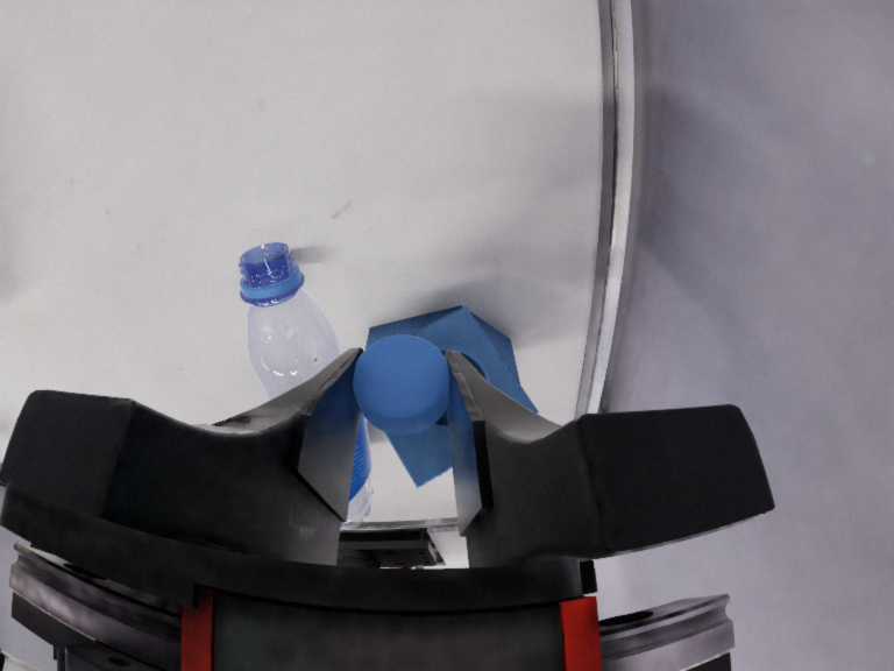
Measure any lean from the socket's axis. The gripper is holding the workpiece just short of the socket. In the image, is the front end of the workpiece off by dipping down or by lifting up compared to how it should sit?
down
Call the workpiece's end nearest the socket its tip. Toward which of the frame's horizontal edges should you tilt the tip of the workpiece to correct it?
Toward the top edge
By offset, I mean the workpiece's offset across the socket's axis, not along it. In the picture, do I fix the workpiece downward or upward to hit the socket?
Fix it upward in the picture.
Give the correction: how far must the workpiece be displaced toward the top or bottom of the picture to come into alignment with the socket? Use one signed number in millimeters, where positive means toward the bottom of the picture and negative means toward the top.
-11.3 mm
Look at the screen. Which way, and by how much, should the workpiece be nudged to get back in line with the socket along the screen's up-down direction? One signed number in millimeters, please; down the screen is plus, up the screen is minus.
-11.3 mm
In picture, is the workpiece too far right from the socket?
No
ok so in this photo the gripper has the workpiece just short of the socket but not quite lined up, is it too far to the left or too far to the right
too far to the left
